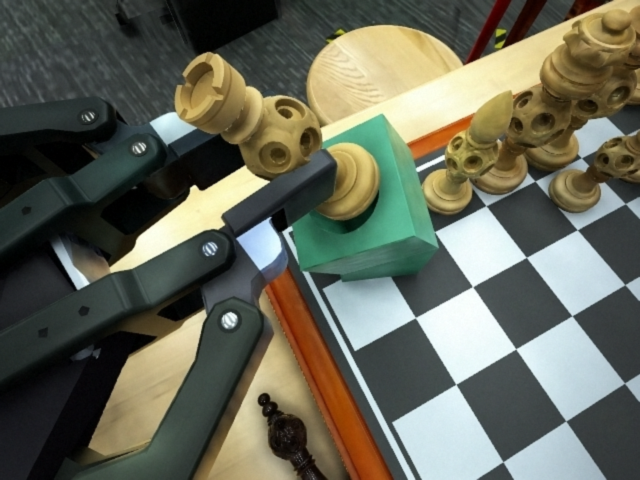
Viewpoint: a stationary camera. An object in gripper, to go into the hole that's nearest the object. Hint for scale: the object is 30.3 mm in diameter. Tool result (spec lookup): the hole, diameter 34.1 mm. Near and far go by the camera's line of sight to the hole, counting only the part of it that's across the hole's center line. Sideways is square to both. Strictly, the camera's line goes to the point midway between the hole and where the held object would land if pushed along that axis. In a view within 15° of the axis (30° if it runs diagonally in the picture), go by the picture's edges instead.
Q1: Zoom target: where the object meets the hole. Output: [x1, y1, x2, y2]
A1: [80, 0, 450, 370]
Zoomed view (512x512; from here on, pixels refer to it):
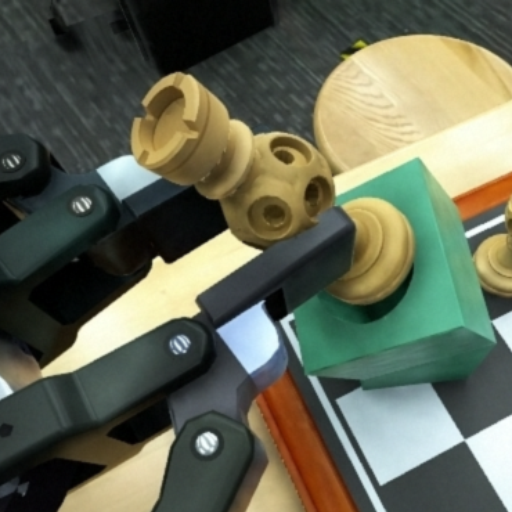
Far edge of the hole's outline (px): x=321, y=246
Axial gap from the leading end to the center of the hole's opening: 4.4 mm
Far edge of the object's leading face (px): x=334, y=237
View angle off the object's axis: 34 degrees
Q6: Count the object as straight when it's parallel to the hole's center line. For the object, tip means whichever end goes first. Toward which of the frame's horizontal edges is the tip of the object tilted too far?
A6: Toward the bottom edge
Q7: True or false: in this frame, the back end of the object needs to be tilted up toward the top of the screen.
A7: False
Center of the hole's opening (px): x=361, y=269
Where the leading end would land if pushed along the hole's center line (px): x=376, y=259
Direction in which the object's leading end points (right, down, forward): [0.53, 0.18, 0.83]
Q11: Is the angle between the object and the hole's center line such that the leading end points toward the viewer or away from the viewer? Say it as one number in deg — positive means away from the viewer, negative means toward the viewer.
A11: -4
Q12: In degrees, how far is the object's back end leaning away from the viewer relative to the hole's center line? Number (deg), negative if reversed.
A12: 4
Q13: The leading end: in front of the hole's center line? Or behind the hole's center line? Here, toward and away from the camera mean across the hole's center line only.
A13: In front
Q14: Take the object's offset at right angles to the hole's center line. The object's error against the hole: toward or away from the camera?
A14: Toward
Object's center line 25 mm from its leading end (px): x=324, y=224
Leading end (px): x=369, y=256
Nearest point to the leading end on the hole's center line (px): x=354, y=265
